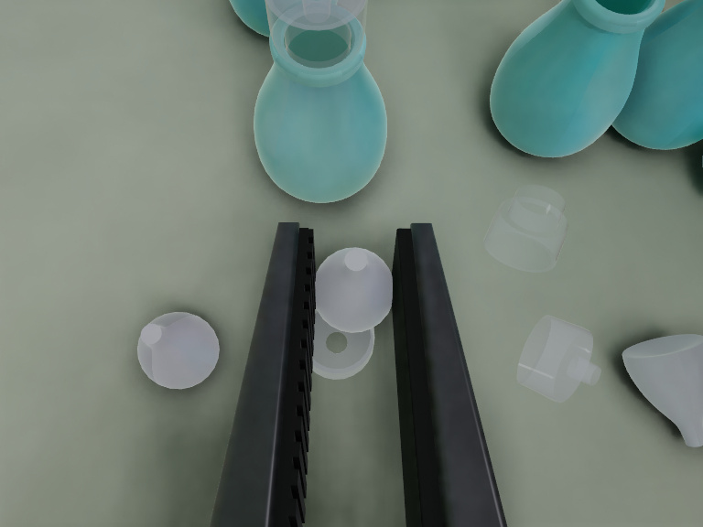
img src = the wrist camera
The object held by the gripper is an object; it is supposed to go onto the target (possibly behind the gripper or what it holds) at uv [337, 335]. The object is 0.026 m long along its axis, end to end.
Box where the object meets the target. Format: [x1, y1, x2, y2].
[210, 200, 450, 440]
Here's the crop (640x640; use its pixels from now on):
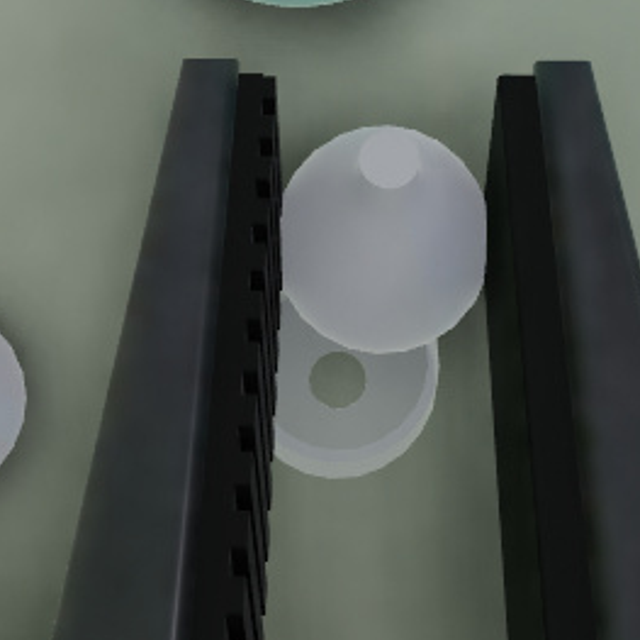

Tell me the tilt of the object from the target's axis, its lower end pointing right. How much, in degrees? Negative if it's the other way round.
1

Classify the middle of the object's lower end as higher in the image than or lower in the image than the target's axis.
higher

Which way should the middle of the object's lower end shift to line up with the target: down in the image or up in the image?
down
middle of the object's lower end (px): (381, 249)
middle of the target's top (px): (338, 359)
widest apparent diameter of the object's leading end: 213 px
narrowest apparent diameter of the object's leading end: 205 px
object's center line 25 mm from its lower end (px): (390, 163)
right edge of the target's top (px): (440, 360)
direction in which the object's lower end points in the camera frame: [-0.02, 0.32, 0.95]

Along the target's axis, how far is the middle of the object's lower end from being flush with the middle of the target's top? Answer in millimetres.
Hard to tell from nearly end-on: about 4 to 18 mm. A side view would help.
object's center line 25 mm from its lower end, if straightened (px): (395, 163)
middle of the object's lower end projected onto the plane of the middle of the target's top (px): (378, 268)
